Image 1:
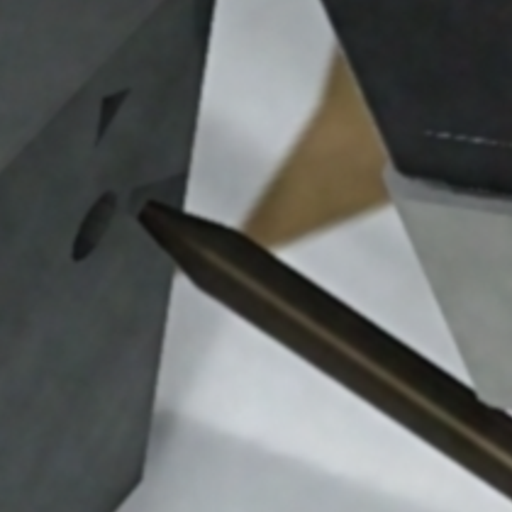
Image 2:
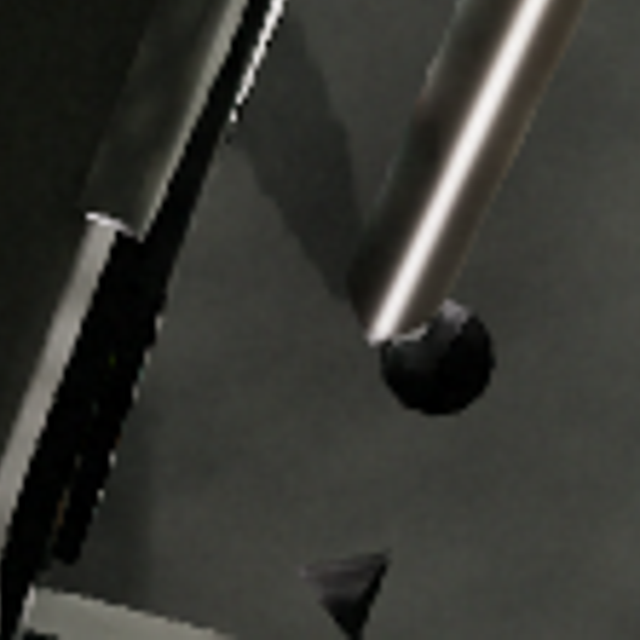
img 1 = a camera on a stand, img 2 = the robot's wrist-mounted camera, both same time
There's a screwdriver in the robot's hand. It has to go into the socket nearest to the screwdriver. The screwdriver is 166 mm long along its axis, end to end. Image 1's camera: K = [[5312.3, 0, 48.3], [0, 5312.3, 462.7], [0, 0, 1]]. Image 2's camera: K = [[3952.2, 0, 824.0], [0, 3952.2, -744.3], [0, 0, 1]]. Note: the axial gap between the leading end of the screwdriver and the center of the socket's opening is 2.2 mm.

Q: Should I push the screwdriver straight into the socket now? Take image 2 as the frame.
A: No. Swing the screwdriver's rear end 2.5 deg to the left and 8.7 deg toward the bottom of the picture, pivoting on its leading end. Move the screwdriver 4 mm to the right and 1 mm toward the bottom of the picture. Then slide it straight in.
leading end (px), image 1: (143, 209)
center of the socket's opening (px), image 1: (94, 225)
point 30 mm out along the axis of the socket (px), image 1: (414, 401)
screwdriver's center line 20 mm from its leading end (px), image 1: (349, 348)
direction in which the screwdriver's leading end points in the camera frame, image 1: [-0.81, -0.56, 0.16]
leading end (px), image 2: (378, 325)
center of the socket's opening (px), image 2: (437, 357)
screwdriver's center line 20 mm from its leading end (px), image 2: (435, 195)
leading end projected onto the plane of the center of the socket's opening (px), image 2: (374, 332)
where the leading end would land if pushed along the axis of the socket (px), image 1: (120, 197)
